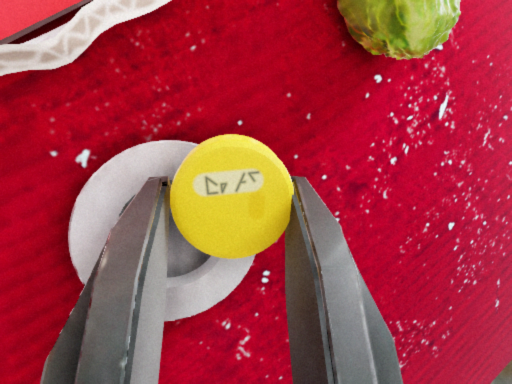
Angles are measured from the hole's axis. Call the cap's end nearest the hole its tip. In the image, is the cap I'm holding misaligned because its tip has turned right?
Yes
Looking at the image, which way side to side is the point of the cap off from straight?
Right
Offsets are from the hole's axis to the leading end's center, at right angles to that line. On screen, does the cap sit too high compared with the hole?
Yes
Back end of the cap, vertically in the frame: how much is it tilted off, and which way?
6°, down
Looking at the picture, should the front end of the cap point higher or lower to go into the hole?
lower
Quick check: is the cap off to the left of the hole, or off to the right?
It's off to the right.
